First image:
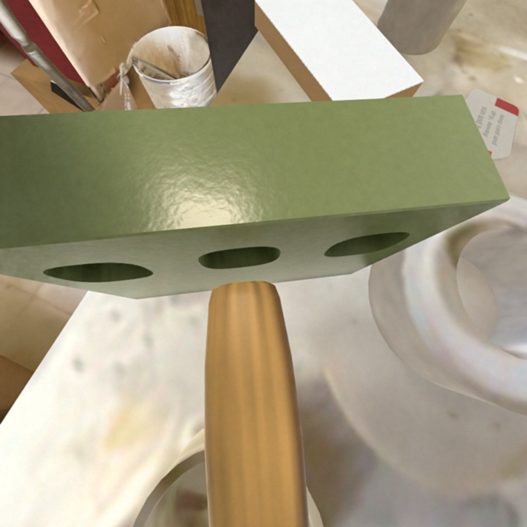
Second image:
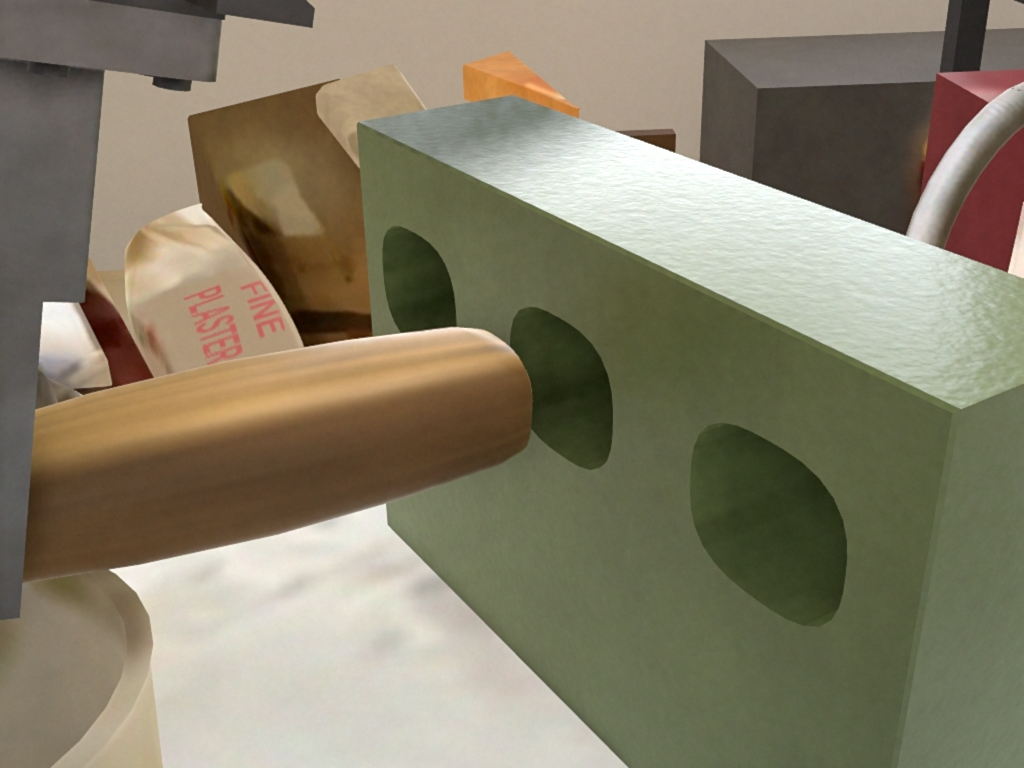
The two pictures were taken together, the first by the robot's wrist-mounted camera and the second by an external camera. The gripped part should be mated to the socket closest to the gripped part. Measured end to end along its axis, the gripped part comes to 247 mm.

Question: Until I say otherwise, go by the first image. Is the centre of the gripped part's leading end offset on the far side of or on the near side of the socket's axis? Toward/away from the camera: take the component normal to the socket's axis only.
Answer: Near side
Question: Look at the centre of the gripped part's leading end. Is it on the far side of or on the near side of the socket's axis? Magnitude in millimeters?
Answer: 3.3 mm to the near side
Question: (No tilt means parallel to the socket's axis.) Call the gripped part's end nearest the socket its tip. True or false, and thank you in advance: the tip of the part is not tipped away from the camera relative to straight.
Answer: False
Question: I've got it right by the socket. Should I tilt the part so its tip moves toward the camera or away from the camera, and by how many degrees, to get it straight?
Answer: Tip toward the camera, 3.3°
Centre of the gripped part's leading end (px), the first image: [244, 286]
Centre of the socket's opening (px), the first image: [240, 259]
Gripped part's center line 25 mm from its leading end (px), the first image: [249, 360]
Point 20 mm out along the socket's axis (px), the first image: [246, 310]
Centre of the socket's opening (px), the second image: [558, 387]
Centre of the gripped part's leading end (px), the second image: [504, 388]
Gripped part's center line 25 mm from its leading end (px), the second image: [368, 419]
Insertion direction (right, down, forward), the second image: [0.84, -0.26, 0.47]
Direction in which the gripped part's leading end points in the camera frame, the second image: [0.86, -0.20, 0.47]
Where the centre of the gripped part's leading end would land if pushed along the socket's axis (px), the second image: [559, 371]
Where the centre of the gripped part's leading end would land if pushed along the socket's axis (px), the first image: [240, 256]
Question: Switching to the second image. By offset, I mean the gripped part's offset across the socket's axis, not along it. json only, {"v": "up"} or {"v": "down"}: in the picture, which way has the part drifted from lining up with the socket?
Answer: {"v": "up"}
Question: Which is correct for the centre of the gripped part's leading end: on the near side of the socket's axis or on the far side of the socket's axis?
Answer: Near side
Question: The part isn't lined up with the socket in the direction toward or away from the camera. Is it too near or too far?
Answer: Too near
